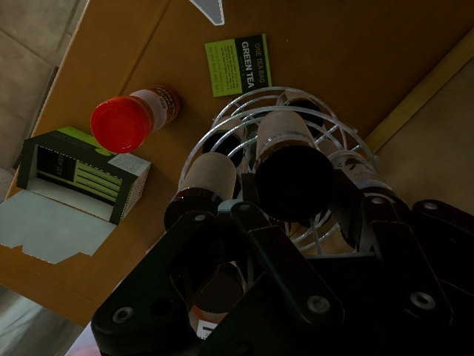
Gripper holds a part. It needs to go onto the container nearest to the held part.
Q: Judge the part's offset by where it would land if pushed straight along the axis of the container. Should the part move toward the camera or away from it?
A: away
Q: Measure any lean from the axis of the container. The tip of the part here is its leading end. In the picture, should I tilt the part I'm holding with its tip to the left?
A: No
